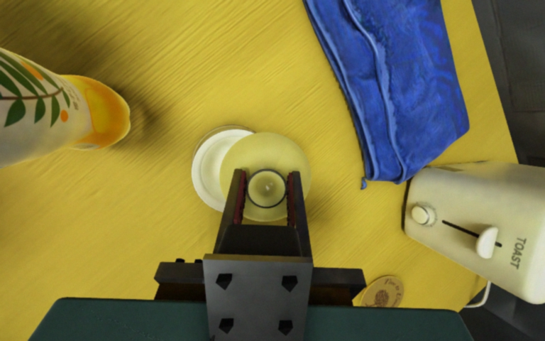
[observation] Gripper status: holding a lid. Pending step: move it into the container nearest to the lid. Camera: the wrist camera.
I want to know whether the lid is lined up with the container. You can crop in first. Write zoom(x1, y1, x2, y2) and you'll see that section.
zoom(160, 110, 340, 290)
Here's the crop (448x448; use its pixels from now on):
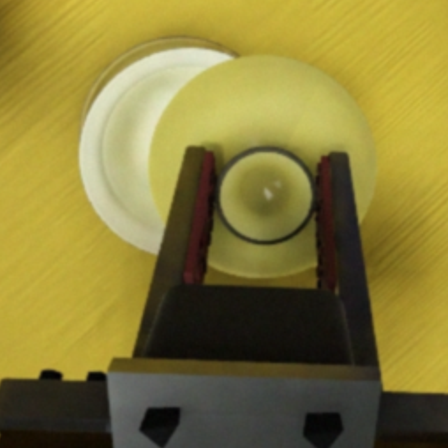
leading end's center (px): (263, 170)
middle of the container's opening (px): (193, 157)
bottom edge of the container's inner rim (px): (197, 254)
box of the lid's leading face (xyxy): [149, 54, 375, 276]
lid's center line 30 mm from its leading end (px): (265, 196)
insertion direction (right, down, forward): [-0.25, -0.21, 0.94]
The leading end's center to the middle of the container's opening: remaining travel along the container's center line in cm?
Unclear from nearly end-on: roughly 3.60 to 6.00 cm. A side view would help.
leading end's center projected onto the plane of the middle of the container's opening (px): (236, 139)
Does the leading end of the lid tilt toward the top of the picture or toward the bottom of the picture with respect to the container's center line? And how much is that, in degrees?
down, 1°
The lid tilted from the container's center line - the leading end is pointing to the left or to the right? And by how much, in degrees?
right, 12°
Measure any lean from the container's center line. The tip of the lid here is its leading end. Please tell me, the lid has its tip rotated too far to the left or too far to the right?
Too far to the right.
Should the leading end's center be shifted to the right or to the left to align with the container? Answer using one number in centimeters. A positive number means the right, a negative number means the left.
-1.81
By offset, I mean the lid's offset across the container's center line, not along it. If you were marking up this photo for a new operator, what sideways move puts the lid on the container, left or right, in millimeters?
Left, 18.1 mm
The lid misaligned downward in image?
No
